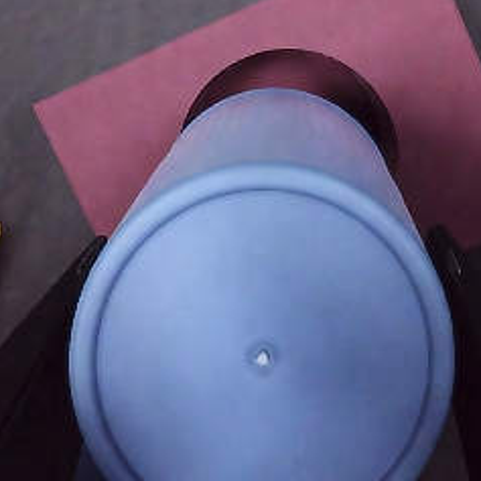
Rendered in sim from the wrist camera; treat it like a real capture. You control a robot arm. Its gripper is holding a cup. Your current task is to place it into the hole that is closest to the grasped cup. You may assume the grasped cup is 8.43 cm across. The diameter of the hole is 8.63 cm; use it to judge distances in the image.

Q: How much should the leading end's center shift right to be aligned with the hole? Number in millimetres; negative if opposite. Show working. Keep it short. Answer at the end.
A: Leading end at x=274, y=206, hole at x=288, y=159
Gap along the axis ≈ 18.2 mm
Pushed straight in, it lands at x=276, y=191
Its miss has a component of 12.4 px left
Scale that way ≈ 2.56 px/mm
Offset = 12.4 / 2.56 = 4.8 mm
=> 4.8

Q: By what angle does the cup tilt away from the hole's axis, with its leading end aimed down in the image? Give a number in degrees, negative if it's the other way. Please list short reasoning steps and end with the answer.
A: Leading end at x=274, y=206
50 mm back along its center line: x=271, y=246
If it were straight, that would be at x=270, y=267
The difference has a component of 20.5 px up in the image
At about 3.78 px/mm, that's 20.5 / 3.78 = 5.4 mm
Its back end leans asin(5.4 / 50) = 6° that way, so its leading end points down in the image
=> 6

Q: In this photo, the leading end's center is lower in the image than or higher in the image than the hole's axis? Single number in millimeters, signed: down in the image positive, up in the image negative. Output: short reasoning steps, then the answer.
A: Leading end at x=274, y=206, hole at x=288, y=159
Gap along the axis ≈ 18.2 mm
Pushed straight in, it lands at x=276, y=191
Its miss has a component of 32.3 px down in the image
Scale that way ≈ 2.52 px/mm
Offset = 32.3 / 2.52 = 12.8 mm
=> 12.8

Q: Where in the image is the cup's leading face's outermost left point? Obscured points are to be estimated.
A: x=156, y=206

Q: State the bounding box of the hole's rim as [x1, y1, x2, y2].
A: [178, 49, 397, 266]

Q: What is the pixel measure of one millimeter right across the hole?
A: 2.6

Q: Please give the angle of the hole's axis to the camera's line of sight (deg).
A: 13
